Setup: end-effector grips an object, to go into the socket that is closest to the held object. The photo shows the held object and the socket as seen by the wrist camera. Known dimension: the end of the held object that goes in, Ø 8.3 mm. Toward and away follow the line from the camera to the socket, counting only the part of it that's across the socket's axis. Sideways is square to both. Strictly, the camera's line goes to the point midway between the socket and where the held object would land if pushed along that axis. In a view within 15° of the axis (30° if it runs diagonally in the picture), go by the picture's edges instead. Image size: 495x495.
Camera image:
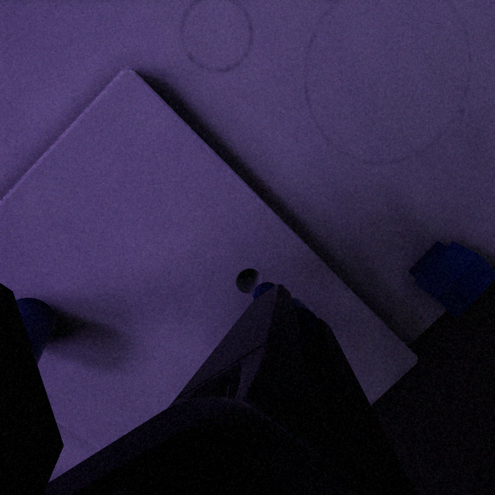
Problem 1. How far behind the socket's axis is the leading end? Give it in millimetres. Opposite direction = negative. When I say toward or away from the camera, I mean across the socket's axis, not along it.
-1.9
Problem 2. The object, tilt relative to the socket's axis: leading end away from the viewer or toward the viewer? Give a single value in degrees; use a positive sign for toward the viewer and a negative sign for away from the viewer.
-2
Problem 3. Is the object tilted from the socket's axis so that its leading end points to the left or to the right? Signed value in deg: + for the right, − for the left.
-5
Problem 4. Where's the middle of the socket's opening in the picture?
(249, 281)
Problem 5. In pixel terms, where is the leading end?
(265, 293)
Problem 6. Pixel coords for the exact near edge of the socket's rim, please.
(243, 270)
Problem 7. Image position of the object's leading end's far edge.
(271, 304)
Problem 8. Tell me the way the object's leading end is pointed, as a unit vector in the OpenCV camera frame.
[-0.24, -0.23, 0.94]
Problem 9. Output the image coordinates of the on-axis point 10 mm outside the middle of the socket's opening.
(255, 292)
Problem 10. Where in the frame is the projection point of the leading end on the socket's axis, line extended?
(260, 302)
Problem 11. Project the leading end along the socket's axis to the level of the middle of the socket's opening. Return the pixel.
(254, 273)
